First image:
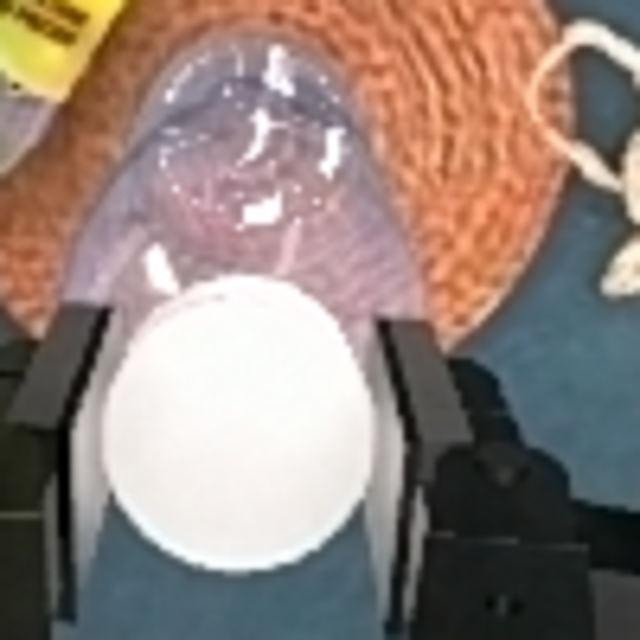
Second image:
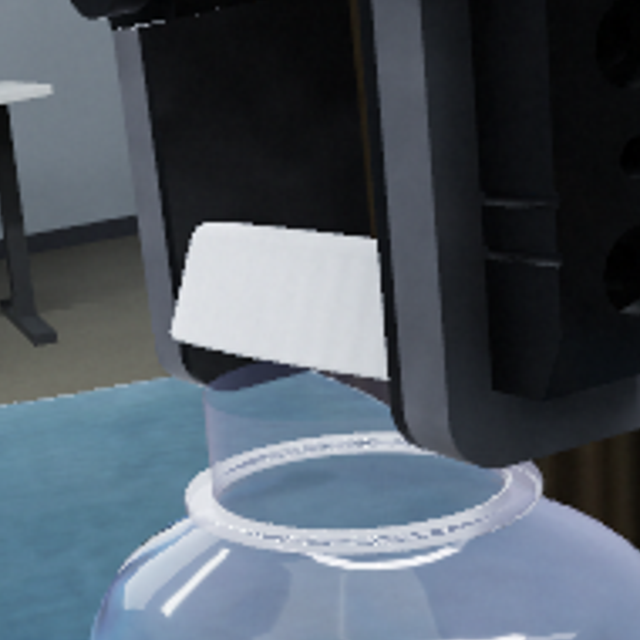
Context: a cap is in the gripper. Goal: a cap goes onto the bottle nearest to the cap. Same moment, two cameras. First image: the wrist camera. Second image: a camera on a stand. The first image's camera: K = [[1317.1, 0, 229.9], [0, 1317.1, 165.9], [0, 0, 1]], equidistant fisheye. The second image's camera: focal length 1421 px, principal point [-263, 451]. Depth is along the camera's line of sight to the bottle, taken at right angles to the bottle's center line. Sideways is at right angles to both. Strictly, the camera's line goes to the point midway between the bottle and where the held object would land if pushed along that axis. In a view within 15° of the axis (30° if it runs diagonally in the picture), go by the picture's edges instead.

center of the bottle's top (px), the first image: [238, 390]
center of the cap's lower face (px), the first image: [239, 428]
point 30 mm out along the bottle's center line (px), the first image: [234, 500]
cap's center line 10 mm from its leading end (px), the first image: [239, 437]
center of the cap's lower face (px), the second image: [347, 363]
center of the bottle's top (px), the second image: [354, 481]
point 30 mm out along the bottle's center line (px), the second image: [329, 161]
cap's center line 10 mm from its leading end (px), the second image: [370, 254]
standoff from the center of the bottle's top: 11.5 mm
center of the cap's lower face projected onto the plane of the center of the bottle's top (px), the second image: [356, 481]
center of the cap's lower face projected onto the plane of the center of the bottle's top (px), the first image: [241, 390]
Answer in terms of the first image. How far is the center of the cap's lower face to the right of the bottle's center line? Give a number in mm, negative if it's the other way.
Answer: 0.3
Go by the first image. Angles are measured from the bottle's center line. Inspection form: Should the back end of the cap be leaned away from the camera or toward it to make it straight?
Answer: The back end should be leaned 19° away from the camera.
